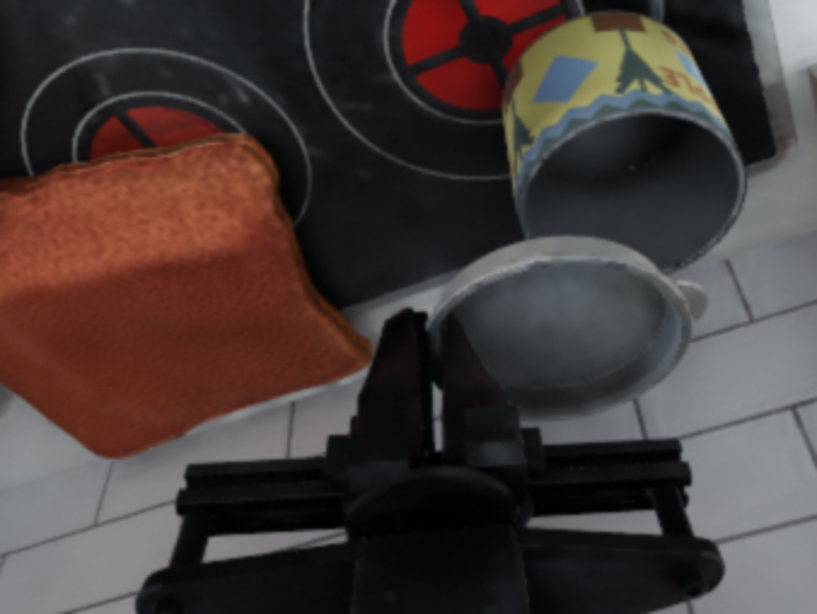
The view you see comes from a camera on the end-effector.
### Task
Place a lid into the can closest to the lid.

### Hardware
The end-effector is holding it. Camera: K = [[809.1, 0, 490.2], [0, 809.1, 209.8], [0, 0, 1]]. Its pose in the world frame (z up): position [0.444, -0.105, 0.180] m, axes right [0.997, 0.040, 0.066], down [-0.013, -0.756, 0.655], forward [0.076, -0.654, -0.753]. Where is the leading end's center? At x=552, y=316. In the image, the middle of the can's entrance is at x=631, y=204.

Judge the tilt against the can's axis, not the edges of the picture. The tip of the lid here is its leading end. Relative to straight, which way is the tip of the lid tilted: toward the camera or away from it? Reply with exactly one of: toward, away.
toward
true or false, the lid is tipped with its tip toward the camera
true
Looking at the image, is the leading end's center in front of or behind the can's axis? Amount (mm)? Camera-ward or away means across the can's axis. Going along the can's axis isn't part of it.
behind, 1 mm
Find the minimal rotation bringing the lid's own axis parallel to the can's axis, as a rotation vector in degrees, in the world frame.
[-3, 0, 0]
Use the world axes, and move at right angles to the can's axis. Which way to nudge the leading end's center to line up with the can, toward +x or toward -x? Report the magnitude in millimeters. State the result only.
+x, 25 mm
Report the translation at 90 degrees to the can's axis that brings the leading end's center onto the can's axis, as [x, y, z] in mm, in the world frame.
[25.4, 8.1, 0.0]
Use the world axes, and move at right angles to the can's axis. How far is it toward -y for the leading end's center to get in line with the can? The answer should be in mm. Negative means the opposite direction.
-8
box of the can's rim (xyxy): [525, 115, 738, 279]
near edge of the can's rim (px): x=616, y=118
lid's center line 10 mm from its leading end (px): x=557, y=350
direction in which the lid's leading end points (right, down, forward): [-0.07, -0.69, 0.72]
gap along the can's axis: 33 mm
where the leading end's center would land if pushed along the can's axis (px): x=537, y=227
